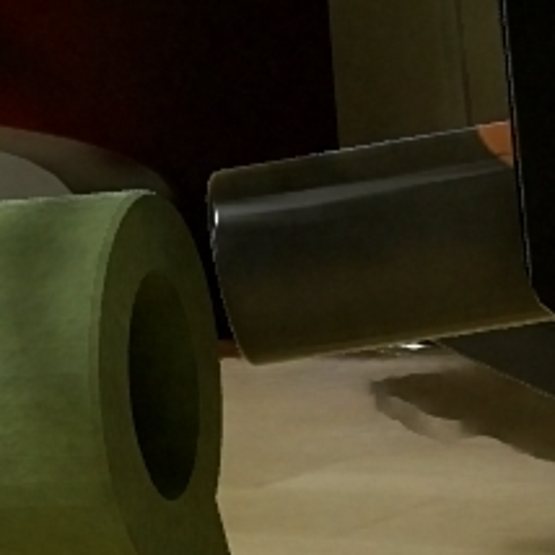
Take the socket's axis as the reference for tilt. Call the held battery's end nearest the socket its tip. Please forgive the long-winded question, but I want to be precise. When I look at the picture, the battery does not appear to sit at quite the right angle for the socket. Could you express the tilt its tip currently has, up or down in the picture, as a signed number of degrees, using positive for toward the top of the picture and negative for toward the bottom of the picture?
-7.5°
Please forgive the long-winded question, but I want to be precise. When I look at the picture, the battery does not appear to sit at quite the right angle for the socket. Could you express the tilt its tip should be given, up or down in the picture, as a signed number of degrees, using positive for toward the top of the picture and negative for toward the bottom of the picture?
+7.5°
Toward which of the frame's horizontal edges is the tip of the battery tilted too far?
Toward the bottom edge
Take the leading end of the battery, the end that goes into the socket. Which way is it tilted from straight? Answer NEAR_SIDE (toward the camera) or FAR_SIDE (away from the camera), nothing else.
NEAR_SIDE
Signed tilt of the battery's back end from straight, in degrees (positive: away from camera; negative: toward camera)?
+7.9°
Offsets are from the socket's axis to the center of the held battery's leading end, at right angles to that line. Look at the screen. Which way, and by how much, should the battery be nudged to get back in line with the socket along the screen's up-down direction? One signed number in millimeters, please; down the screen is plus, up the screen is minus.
+8 mm
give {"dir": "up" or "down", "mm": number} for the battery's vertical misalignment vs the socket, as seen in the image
{"dir": "up", "mm": 8}
